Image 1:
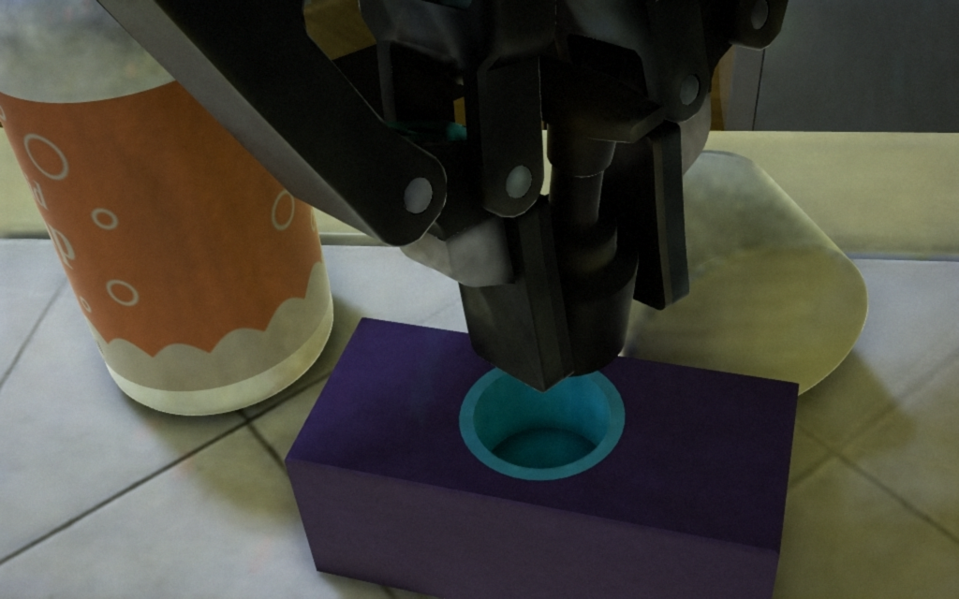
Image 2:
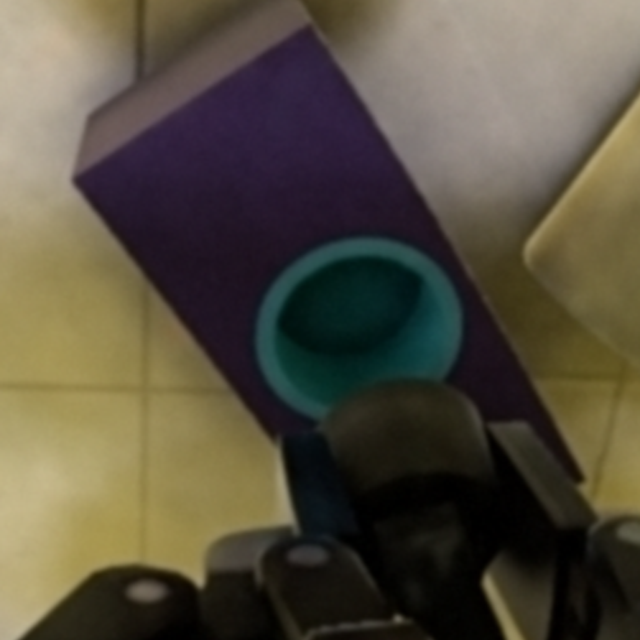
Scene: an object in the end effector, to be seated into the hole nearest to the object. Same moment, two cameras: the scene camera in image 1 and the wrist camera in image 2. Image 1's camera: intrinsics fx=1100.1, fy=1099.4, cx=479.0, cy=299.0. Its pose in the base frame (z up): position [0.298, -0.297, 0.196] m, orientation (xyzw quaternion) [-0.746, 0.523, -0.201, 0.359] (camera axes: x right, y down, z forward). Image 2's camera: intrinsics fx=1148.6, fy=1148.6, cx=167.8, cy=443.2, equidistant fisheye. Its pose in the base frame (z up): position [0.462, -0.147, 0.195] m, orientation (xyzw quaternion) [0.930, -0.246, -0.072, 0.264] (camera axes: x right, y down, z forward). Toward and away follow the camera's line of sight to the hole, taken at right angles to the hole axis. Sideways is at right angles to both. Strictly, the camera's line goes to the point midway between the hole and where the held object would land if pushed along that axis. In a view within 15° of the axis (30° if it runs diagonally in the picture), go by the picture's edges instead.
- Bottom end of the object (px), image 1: (559, 325)
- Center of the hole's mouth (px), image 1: (541, 414)
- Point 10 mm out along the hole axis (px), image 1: (539, 382)
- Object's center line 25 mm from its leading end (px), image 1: (573, 233)
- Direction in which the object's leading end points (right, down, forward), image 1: [-0.05, 0.68, 0.73]
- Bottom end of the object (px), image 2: (395, 444)
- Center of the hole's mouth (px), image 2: (360, 335)
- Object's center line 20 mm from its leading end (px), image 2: (420, 537)
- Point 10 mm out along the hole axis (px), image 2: (368, 362)
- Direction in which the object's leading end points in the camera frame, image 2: [-0.03, -0.65, 0.76]
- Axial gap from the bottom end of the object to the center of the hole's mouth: 28.1 mm
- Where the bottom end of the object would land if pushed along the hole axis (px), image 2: (369, 359)
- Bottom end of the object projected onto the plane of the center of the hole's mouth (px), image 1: (562, 421)
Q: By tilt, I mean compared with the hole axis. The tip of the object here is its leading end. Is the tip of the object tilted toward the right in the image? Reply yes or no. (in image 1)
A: no
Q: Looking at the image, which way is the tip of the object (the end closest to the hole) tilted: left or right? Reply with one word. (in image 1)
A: left
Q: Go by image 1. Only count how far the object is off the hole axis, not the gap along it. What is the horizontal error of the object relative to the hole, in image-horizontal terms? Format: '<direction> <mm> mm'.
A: right 4.4 mm
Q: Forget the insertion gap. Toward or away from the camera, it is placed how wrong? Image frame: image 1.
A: Too much toward the camera
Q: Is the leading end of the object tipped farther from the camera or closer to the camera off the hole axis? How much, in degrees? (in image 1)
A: 5 degrees farther
